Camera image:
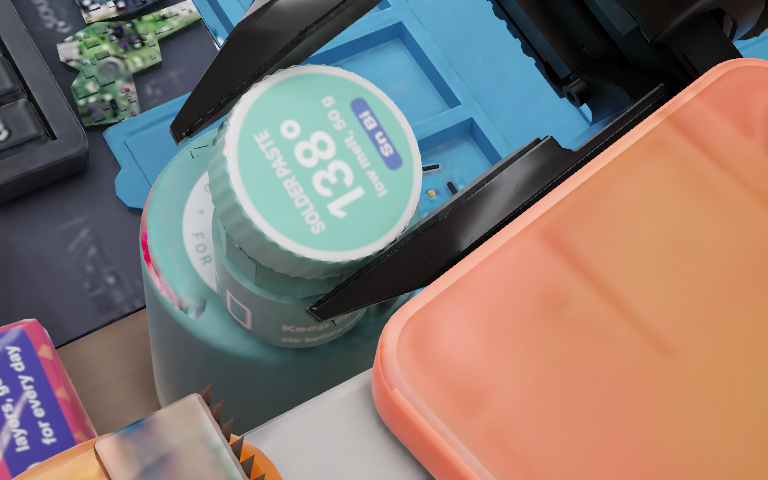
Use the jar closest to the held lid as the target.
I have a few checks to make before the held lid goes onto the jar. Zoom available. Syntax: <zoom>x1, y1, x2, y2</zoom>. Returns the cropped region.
<zoom>100, 0, 420, 320</zoom>
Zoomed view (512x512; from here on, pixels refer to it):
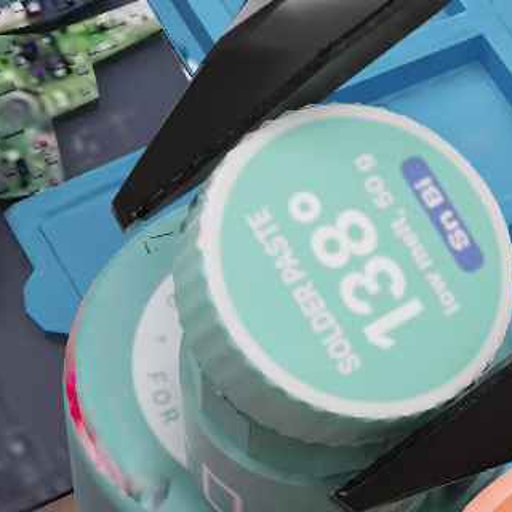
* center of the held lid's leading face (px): (329, 289)
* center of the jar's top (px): (323, 324)
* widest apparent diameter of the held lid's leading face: 325 px
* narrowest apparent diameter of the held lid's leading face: 291 px
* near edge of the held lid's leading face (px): (304, 443)
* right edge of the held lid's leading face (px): (479, 318)
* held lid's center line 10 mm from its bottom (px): (357, 263)
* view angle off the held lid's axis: 26°
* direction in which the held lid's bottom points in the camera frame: [-0.37, 0.25, 0.89]
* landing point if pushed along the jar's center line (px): (325, 326)
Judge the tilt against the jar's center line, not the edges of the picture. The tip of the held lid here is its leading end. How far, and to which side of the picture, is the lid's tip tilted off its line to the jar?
17° to the left
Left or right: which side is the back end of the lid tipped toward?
Right
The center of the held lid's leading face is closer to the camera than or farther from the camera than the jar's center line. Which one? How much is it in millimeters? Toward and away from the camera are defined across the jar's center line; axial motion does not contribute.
closer, 0.2 mm
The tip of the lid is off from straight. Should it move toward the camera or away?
toward
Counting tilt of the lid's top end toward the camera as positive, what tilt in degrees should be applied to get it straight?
-13°
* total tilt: 21°
